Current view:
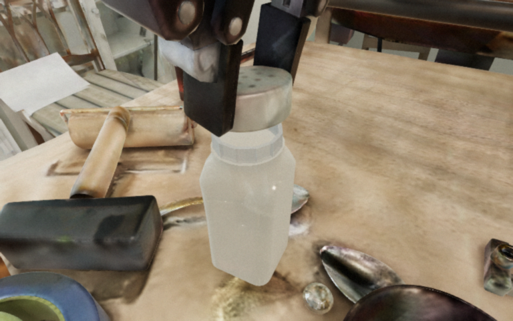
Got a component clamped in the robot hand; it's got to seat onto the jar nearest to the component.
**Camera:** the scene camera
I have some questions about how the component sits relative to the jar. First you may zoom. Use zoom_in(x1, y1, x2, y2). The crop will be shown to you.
zoom_in(190, 40, 320, 170)
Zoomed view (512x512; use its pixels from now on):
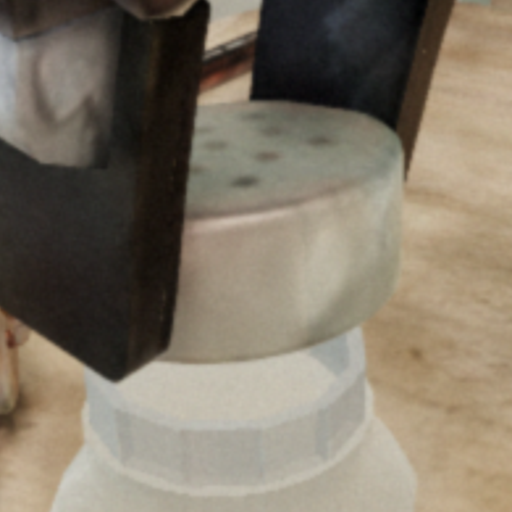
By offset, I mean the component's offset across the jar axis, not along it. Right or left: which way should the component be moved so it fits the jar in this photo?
left
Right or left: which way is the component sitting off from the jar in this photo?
right
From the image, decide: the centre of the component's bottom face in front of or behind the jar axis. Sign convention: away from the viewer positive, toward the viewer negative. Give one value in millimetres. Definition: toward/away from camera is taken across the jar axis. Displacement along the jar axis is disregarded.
-3
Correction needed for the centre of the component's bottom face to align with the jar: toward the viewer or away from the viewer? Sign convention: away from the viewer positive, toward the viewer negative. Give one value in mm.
3
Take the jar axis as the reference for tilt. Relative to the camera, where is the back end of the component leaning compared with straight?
Away from the camera
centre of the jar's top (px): (225, 347)
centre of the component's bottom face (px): (230, 283)
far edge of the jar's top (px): (222, 277)
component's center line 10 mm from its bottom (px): (223, 201)
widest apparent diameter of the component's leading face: 344 px
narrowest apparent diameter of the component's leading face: 151 px
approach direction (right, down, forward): [0.02, 0.78, 0.62]
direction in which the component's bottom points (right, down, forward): [0.07, 0.82, 0.56]
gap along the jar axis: 10 mm
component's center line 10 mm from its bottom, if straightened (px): (228, 203)
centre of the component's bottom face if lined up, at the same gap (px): (222, 273)
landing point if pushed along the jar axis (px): (233, 358)
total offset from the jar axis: 3 mm
